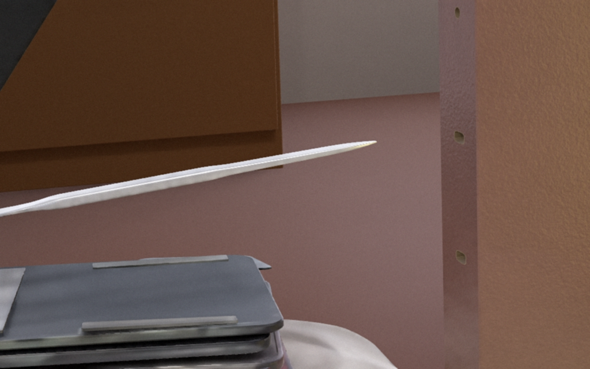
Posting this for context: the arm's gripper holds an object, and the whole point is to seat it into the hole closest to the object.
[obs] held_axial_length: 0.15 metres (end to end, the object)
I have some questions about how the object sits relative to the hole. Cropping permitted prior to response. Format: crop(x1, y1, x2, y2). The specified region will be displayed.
crop(270, 50, 480, 260)
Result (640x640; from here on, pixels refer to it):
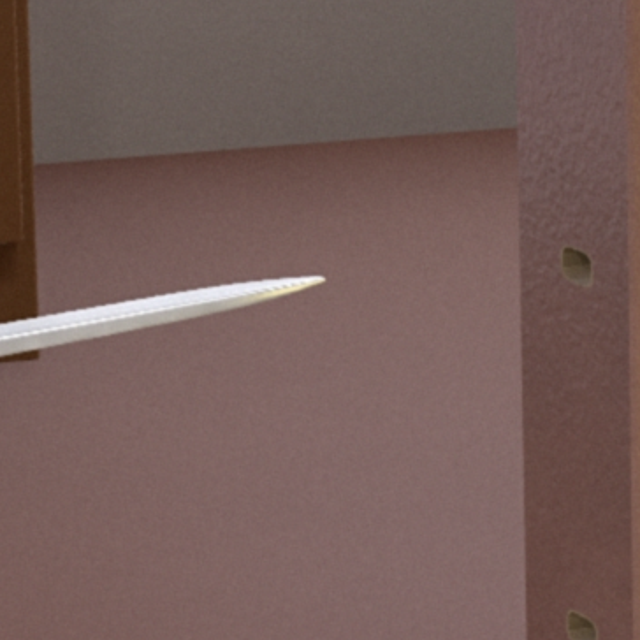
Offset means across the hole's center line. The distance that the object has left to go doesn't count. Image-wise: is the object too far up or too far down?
Too far up
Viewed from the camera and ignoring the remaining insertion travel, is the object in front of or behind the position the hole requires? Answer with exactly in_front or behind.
behind
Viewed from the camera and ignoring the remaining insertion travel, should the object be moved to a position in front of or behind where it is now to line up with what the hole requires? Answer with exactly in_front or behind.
in_front
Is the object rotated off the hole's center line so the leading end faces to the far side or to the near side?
Near side
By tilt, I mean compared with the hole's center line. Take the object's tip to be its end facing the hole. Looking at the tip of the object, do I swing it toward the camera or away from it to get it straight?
Away
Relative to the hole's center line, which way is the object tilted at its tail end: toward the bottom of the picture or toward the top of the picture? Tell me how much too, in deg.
Down, 3.9 deg
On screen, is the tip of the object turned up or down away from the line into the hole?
up
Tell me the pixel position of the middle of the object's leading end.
[324, 279]
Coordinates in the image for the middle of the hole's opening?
[576, 266]
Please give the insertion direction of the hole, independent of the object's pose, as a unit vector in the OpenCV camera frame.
[0.94, -0.12, 0.32]
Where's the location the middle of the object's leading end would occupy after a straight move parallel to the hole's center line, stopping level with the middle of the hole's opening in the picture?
[565, 251]
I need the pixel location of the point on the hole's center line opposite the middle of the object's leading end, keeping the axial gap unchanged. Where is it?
[334, 294]
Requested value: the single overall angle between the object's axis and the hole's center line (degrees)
4.6 deg
